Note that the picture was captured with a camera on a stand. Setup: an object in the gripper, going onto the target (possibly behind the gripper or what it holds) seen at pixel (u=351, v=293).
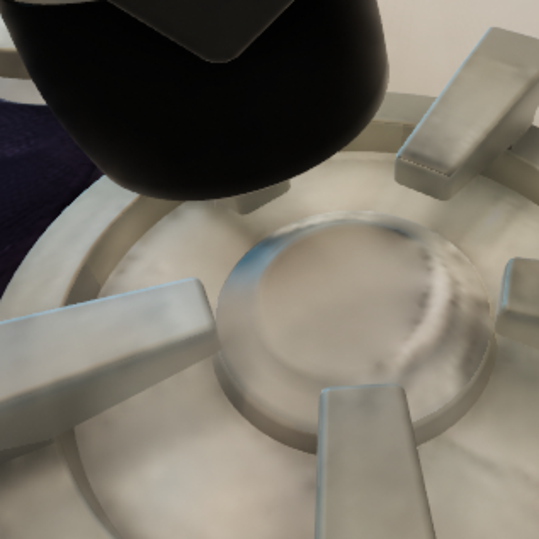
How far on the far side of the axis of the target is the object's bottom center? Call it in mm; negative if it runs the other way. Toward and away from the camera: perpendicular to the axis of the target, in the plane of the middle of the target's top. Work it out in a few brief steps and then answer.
Bottom at (232, 107), target at (351, 293)
Gap along the axis ≈ 43.4 mm
Pushed straight on, it lands at (277, 335)
Its miss has a component of 34.7 px toward the camera
Scale that way ≈ 4.89 px/mm
Offset = 34.7 / 4.89 = 7.1 mm
Answer: -7.1
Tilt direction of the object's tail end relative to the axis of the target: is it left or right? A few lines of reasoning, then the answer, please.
Bottom at (232, 107)
10 mm back along its center line: (192, 22)
If it were straight, that would be at (215, 17)
The difference has a component of 23.1 px left
At about 10.7 px/mm, that's 23.1 / 10.7 = 2.2 mm
Its tail end leans asin(2.2 / 10) = 13° that way, so its bottom points right
Answer: Left
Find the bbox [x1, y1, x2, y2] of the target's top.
[247, 218, 456, 384]
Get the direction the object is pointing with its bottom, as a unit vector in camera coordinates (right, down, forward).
[0.26, 0.55, 0.79]
